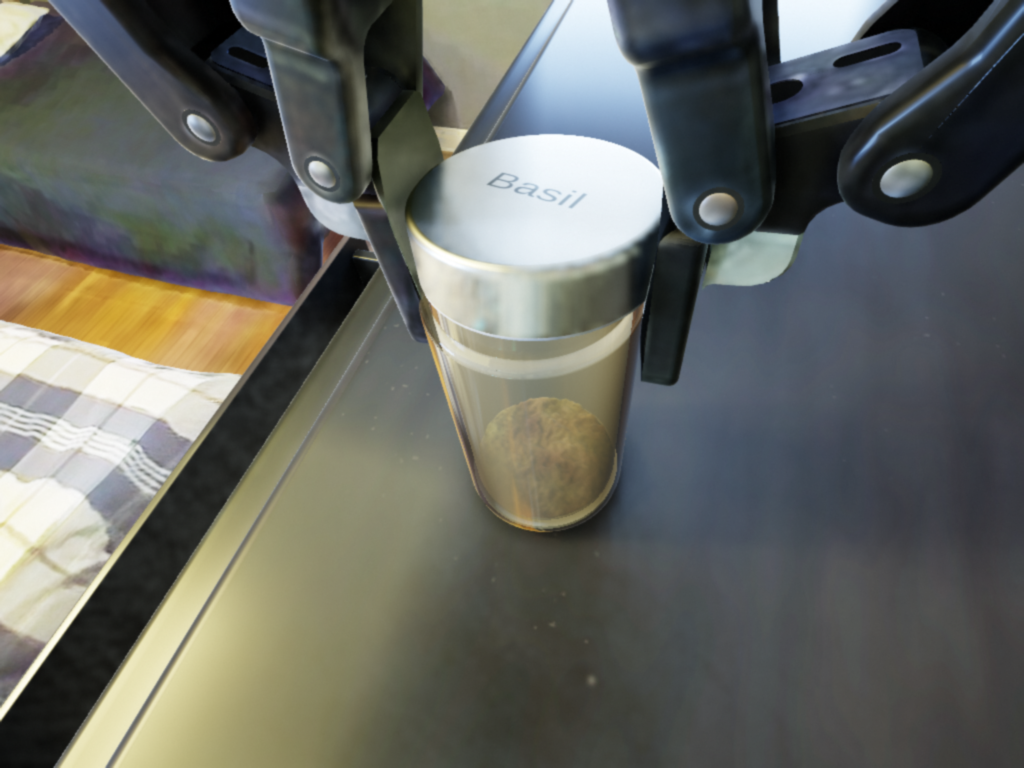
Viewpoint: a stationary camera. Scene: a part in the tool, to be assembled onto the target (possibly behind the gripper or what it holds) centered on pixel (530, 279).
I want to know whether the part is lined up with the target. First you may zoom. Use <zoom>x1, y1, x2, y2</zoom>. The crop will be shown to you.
<zoom>320, 0, 740, 420</zoom>
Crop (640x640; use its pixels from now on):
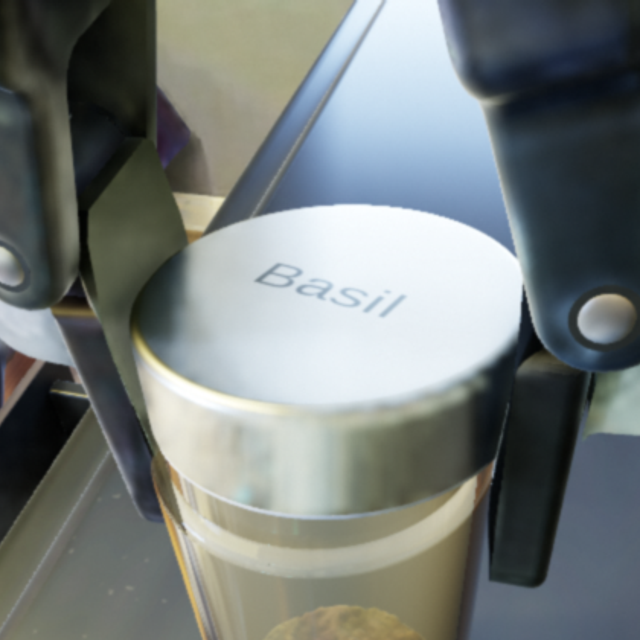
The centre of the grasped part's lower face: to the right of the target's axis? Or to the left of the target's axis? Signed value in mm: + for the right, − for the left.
+2
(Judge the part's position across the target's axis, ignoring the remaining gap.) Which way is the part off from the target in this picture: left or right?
right
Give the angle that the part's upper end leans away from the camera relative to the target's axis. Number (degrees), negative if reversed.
+6.8
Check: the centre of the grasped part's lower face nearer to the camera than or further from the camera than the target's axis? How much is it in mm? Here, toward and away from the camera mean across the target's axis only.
0 mm
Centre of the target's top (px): [321, 425]
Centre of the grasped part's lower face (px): [333, 396]
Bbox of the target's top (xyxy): [152, 317, 495, 561]
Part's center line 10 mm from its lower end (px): [330, 321]
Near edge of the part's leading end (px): [344, 521]
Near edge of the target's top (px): [329, 562]
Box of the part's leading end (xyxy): [151, 301, 522, 521]
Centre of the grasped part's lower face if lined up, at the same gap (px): [319, 398]
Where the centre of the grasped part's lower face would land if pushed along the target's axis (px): [335, 422]
